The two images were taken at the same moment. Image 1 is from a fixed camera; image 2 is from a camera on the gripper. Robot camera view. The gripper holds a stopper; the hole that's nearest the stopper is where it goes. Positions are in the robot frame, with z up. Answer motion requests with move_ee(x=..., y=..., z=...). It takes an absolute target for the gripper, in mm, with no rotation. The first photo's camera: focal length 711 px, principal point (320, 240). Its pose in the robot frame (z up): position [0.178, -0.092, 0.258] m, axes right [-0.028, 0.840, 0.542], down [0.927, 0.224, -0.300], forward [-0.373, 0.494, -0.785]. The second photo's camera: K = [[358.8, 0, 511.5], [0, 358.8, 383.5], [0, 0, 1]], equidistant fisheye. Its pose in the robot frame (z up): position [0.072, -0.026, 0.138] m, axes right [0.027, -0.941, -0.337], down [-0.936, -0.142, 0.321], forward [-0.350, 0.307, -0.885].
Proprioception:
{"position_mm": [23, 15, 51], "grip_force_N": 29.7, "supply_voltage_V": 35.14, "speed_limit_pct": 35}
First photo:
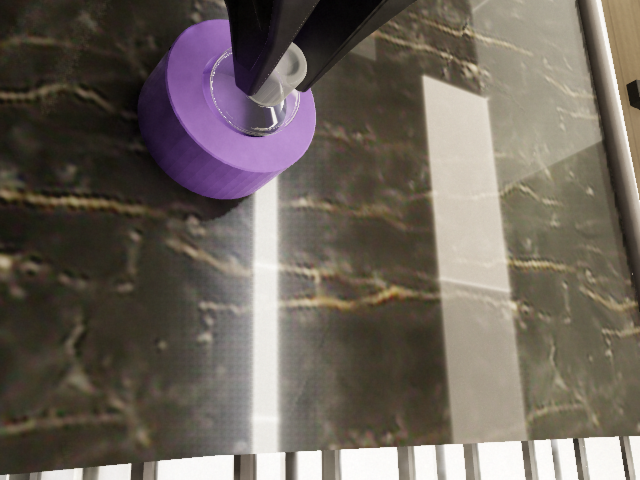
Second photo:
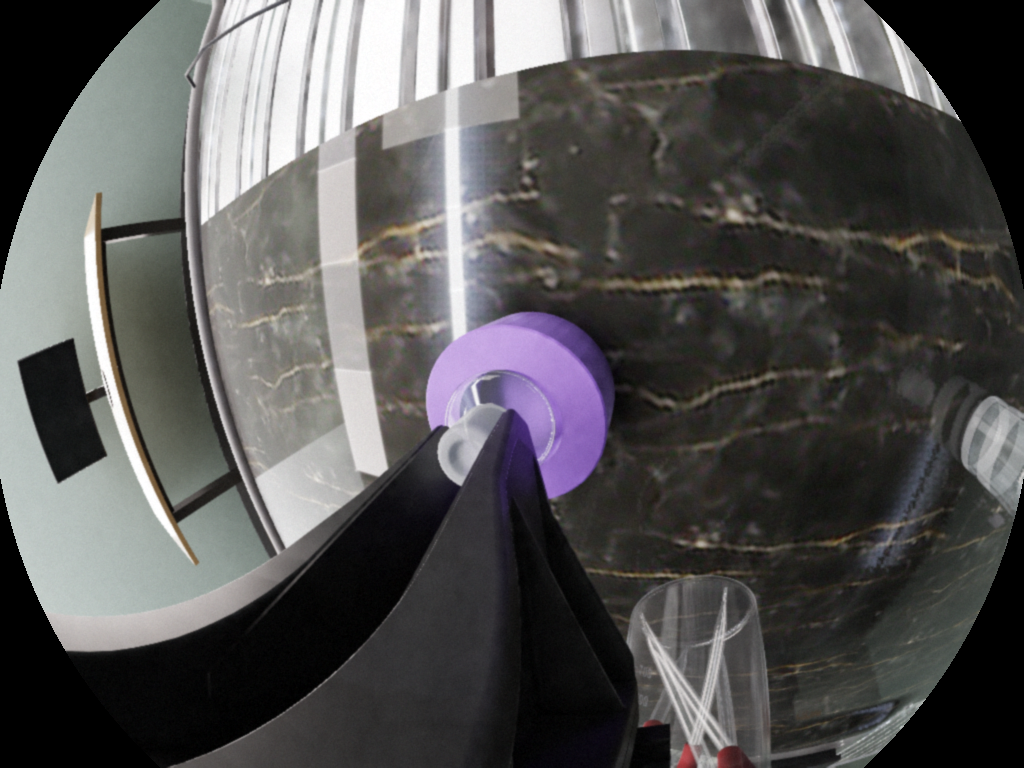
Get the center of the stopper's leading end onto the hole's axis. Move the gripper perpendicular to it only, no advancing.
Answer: move_ee(x=22, y=14, z=51)
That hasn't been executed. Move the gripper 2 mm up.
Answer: move_ee(x=23, y=15, z=53)
